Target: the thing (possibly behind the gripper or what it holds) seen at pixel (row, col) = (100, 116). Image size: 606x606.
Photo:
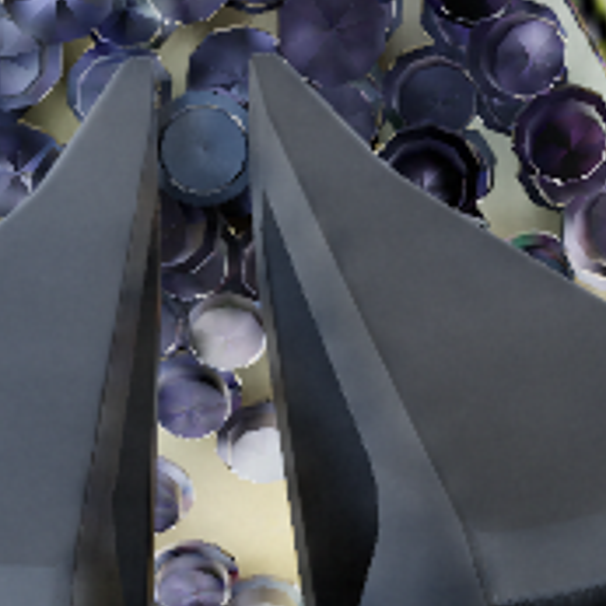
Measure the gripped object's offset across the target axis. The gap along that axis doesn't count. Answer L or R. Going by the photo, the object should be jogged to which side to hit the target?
L
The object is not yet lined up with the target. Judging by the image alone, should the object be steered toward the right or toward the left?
Toward the left
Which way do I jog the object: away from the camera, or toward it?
toward
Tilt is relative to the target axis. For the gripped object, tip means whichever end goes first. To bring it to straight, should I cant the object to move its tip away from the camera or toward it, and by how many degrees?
Tip toward the camera, 16°
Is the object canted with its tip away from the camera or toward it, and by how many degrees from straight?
Tip away from the camera, 16°
